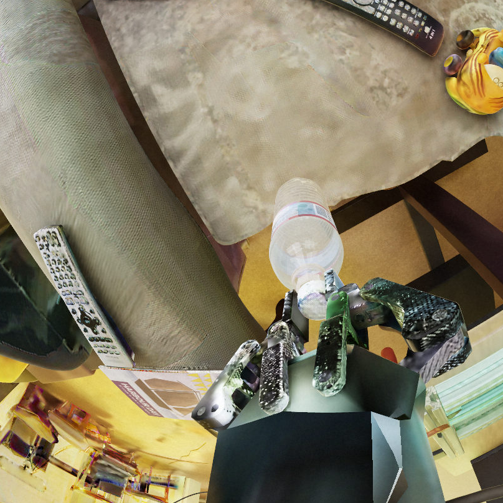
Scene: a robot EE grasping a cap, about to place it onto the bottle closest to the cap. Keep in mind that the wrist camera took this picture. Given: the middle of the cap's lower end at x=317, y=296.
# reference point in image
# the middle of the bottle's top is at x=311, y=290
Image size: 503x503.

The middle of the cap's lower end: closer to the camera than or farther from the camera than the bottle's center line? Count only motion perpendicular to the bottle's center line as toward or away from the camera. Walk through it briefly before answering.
Leading end at x=317, y=296, bottle at x=311, y=290
Gap along the axis ≈ 11.8 mm
Pushed straight on, it lands at x=315, y=285
Its miss has a component of 4.2 px closer to the camera
Scale that way ≈ 1.09 px/mm
Offset = 4.2 / 1.09 = 3.9 mm
=> closer
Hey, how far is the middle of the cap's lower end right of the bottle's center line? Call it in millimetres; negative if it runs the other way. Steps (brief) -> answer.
Leading end at x=317, y=296, bottle at x=311, y=290
Gap along the axis ≈ 11.8 mm
Pushed straight on, it lands at x=315, y=285
Its miss has a component of 5.0 px right
Scale that way ≈ 1.4 px/mm
Offset = 5.0 / 1.4 = 3.6 mm
=> 3.6
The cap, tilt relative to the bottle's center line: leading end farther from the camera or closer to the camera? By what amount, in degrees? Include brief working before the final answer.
Leading end at x=317, y=296
10 mm back along its center line: x=317, y=305
If it were straight, that would be at x=318, y=306
The difference has a component of 1.1 px closer to the camera
At about 1.14 px/mm, that's 1.1 / 1.14 = 1.0 mm
Its back end leans asin(1.0 / 10) = 6° that way, so its leading end points farther from the camera
=> farther, 6°
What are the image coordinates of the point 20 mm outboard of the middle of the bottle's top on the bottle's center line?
x=313, y=309
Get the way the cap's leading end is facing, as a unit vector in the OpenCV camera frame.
[-0.02, -0.39, 0.92]
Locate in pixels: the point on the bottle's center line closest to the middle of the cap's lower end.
x=312, y=301
